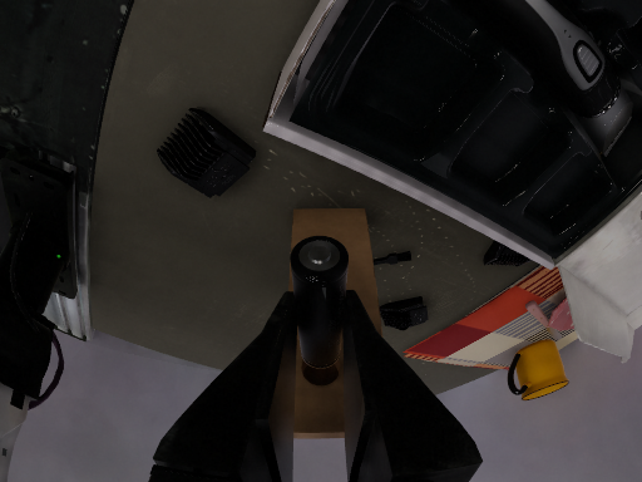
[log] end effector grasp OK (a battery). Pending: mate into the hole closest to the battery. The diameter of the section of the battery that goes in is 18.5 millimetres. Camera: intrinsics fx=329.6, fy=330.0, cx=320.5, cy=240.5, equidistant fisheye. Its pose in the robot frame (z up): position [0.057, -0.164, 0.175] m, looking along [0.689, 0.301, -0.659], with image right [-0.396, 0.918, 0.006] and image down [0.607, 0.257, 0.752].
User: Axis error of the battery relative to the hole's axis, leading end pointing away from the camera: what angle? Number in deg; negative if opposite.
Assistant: -4
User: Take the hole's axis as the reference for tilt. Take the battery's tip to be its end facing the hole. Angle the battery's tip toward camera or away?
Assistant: away
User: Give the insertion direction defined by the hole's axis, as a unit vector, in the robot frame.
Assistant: [0.92, 0.40, 0.00]
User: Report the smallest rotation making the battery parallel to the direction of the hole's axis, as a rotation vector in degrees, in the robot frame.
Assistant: [-2, 4, 0]
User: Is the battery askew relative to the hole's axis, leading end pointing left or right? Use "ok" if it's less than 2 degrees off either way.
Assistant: ok
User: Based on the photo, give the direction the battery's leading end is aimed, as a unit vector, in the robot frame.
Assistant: [0.91, 0.40, 0.07]
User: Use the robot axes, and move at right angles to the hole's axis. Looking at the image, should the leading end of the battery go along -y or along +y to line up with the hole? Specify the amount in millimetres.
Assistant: +y, 0.1 mm
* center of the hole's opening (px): (320, 367)
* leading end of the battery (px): (320, 351)
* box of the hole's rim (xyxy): [301, 349, 340, 385]
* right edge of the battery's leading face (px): (340, 351)
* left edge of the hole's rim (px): (301, 367)
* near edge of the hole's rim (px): (321, 385)
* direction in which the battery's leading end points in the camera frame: [0.01, 0.71, 0.71]
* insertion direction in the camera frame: [0.00, 0.66, 0.75]
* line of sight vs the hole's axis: 19 degrees
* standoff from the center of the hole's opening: 17.6 mm
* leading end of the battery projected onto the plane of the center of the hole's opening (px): (320, 364)
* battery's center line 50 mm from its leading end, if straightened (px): (320, 296)
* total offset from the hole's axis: 1.7 mm
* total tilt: 4 degrees
